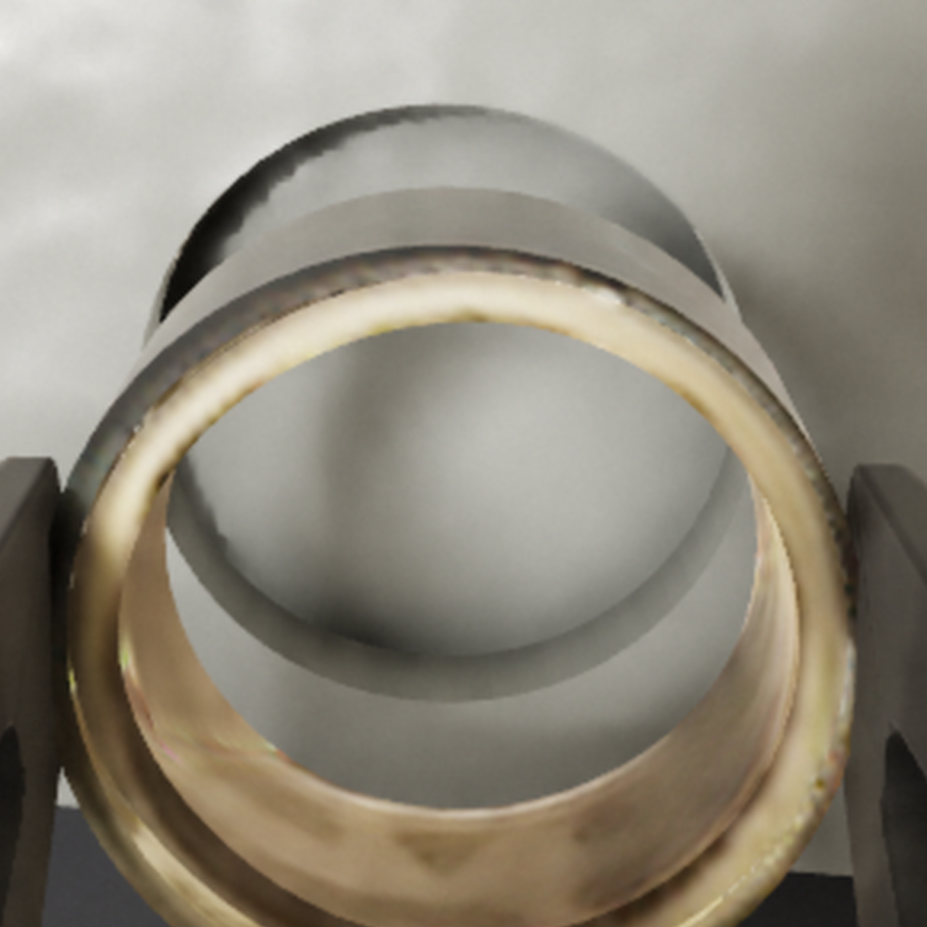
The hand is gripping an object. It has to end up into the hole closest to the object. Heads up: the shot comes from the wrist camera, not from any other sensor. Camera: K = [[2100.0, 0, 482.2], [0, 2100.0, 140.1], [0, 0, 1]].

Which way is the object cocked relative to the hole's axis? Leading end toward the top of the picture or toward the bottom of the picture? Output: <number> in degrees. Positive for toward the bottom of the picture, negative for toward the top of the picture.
-3

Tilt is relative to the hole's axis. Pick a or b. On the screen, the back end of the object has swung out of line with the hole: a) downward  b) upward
a

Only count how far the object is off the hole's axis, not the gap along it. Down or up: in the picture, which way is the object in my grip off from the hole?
down

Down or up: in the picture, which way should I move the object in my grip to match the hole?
up

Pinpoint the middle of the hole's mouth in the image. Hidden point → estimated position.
(447, 407)

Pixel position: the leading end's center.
(457, 541)

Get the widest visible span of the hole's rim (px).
618 px

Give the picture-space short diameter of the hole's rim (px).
594 px

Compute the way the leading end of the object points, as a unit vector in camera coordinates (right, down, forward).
[-0.01, -0.16, 0.99]

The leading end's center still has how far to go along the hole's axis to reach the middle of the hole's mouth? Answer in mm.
Unclear when looking along the axis: probably 19 to 36 mm. A look from the side would settle it.

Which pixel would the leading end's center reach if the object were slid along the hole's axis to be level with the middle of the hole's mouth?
(452, 416)
